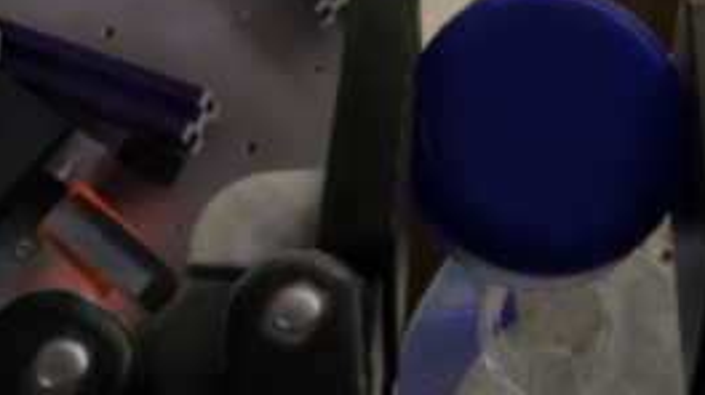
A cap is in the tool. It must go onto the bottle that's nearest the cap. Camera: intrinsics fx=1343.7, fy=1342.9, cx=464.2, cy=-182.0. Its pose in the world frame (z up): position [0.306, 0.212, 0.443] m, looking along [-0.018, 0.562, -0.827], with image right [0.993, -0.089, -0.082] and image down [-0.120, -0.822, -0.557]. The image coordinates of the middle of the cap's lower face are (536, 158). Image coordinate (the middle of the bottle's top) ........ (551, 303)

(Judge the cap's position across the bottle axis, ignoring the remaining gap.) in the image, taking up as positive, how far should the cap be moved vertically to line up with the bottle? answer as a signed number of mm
+12.1 mm

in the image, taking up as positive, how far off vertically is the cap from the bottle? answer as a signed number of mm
-12.1 mm

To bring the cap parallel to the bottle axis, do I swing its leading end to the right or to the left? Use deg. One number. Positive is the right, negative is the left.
5

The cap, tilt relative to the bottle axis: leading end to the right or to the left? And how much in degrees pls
left, 5°

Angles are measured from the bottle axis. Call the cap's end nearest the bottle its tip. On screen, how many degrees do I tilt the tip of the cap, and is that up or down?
9°, down

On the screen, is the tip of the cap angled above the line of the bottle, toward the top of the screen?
Yes

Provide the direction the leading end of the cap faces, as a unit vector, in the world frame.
[-0.07, 0.17, -0.98]

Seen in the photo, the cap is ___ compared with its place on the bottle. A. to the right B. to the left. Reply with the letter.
A

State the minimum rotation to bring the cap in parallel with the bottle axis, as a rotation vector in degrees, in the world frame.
[-10, -4, 0]

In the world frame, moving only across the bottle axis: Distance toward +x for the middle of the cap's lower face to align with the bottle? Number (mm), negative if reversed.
0.0

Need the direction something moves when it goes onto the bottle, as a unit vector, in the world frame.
[0.00, 0.00, -1.00]
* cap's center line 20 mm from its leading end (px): (546, 122)
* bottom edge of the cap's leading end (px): (539, 294)
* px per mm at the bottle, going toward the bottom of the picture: 5.4
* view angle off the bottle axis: 14°
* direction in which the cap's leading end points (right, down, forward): [0.00, 0.42, 0.91]

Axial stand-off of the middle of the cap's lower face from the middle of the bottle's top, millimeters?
Hard to tell from nearly end-on: about 89 to 118 mm. A look from the side would settle it.
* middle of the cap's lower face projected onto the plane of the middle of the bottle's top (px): (559, 369)
